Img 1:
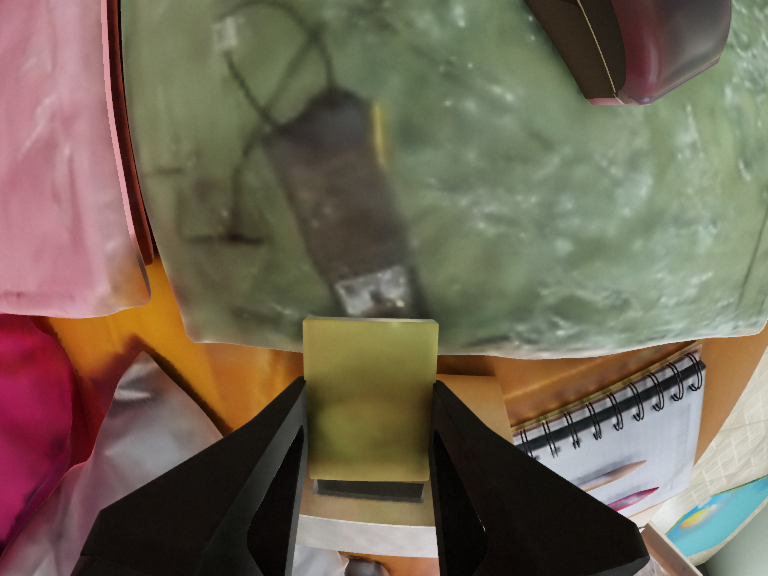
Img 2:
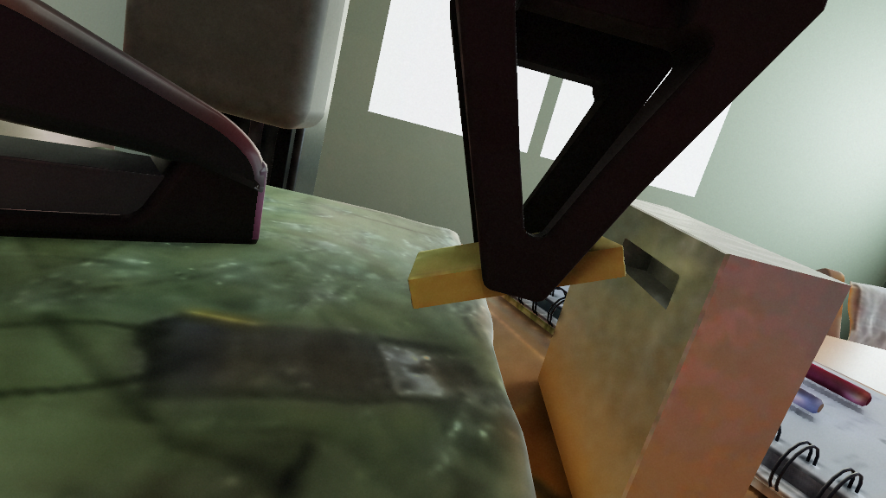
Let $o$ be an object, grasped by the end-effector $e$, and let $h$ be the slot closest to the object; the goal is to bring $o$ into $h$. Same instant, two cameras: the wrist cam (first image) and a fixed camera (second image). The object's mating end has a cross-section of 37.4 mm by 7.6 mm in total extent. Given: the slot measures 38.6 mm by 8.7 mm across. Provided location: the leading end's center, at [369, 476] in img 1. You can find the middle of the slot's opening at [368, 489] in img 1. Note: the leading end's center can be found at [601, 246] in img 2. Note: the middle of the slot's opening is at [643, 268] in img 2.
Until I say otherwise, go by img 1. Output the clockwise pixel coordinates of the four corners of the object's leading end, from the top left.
[312, 468], [426, 469], [429, 481], [309, 480]

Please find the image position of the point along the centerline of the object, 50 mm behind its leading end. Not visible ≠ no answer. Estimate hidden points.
[371, 322]

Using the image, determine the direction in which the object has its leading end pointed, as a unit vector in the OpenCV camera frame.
[-0.02, 1.00, 0.06]

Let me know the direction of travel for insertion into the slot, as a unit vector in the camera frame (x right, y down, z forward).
[-0.04, 0.89, 0.45]

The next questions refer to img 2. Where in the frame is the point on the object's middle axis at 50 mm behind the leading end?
[418, 274]

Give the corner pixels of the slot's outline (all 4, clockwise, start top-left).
[625, 236], [680, 275], [666, 310], [615, 263]

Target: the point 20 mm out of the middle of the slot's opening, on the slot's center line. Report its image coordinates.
[572, 250]

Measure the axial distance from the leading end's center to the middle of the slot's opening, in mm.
12.6 mm

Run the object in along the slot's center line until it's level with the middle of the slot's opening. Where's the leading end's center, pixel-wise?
[646, 258]

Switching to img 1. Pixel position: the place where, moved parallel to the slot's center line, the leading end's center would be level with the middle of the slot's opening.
[368, 496]

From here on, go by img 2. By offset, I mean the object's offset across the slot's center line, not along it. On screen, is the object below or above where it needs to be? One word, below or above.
above

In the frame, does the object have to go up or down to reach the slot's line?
It has to go down in the frame.

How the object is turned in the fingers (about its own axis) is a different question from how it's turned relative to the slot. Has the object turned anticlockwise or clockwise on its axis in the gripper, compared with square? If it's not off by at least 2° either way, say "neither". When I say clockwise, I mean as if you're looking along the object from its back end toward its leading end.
neither

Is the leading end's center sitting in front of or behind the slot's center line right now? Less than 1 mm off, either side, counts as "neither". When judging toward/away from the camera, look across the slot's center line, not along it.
neither

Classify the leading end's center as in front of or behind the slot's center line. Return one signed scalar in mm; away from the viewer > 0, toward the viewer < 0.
-0.2

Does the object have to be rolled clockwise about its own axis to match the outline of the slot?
Yes

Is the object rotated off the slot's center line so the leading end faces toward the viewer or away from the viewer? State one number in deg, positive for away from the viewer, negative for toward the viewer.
-2

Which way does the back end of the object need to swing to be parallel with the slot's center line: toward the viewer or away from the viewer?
Toward

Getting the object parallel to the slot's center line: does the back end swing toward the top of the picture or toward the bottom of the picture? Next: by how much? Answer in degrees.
Up, 23°

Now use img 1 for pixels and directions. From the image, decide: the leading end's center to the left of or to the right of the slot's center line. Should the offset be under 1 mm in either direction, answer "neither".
neither
